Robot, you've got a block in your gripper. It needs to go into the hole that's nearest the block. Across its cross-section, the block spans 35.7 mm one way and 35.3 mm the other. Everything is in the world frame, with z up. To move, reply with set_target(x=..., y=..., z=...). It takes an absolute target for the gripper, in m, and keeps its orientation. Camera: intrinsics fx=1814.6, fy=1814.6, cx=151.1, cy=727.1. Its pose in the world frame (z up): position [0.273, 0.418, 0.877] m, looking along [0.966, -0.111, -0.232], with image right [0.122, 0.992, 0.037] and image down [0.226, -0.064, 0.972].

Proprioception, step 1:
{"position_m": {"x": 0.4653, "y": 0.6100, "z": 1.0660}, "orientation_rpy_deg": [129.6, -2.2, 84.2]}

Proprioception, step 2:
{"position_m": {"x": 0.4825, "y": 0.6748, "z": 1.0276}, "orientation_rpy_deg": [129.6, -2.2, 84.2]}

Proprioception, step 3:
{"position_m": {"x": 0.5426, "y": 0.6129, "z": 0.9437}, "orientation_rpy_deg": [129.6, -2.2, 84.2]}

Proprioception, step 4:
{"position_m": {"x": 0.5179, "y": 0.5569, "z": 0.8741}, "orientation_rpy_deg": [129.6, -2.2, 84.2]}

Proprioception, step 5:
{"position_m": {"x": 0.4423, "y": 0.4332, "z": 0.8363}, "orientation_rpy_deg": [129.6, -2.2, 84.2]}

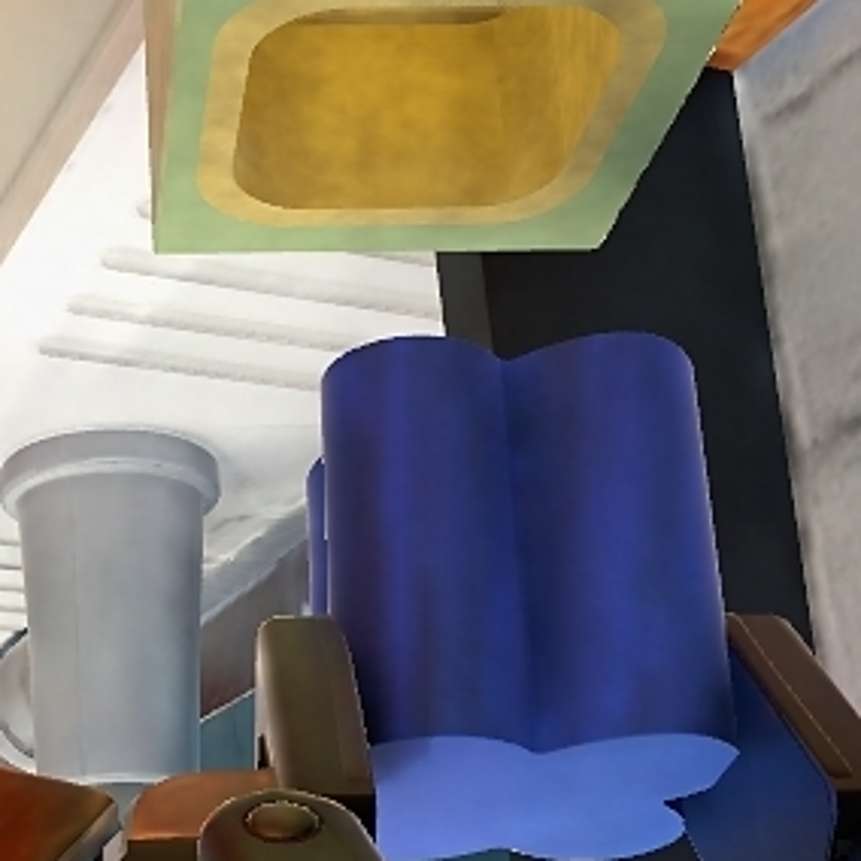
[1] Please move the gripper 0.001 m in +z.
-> set_target(x=0.4423, y=0.4332, z=0.8373)
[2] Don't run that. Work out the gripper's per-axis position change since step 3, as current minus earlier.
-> {"x": -0.1003, "y": -0.1797, "z": -0.1074}
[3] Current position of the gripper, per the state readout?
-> {"x": 0.4423, "y": 0.4332, "z": 0.8363}
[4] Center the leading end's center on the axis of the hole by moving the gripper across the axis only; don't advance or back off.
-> set_target(x=0.4408, y=0.4284, z=0.8363)
